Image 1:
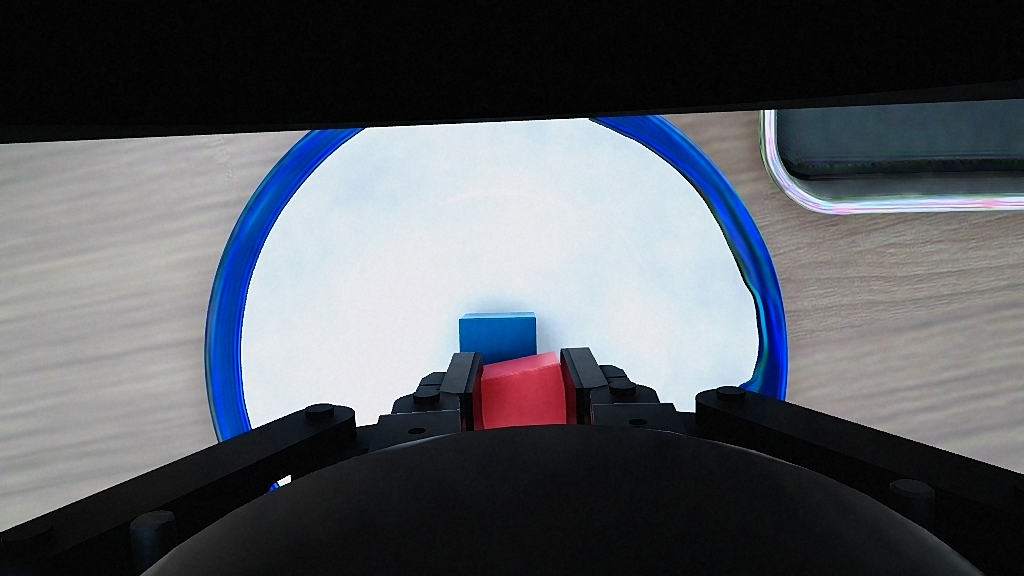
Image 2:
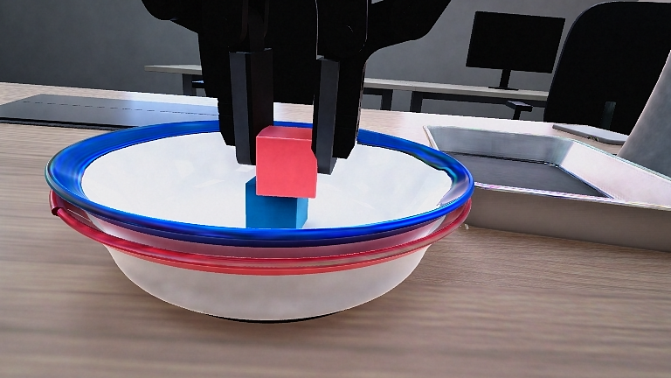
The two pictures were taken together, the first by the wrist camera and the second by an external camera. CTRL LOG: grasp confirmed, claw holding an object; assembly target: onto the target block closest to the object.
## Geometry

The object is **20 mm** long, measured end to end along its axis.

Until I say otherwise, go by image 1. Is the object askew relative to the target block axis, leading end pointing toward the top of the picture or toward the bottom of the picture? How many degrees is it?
up, 1°

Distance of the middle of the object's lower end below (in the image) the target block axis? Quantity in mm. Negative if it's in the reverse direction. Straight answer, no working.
10.0

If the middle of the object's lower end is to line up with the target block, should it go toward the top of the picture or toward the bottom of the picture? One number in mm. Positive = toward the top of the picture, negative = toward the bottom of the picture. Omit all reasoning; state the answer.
10.0

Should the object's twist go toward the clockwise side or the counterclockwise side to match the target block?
clockwise

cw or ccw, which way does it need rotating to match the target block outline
cw

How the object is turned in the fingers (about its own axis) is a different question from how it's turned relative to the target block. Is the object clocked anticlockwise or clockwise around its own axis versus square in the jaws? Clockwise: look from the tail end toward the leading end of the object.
anticlockwise

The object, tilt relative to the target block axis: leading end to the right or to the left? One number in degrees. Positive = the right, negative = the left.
0
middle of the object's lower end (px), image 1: (525, 395)
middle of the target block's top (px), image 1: (498, 356)
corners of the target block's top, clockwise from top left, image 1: (458, 318), (536, 316), (538, 394), (460, 396)
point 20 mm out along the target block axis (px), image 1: (495, 368)
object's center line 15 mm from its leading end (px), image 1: (525, 408)
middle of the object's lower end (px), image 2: (288, 187)
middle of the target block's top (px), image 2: (279, 178)
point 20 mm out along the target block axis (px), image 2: (280, 127)
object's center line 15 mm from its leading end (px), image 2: (289, 147)
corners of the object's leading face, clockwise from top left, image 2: (265, 177), (317, 180), (315, 198), (255, 195)
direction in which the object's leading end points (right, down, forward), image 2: [-0.07, 0.94, 0.34]
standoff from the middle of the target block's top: 0.4 mm
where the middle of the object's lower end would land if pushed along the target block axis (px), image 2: (288, 188)
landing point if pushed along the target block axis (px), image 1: (525, 394)
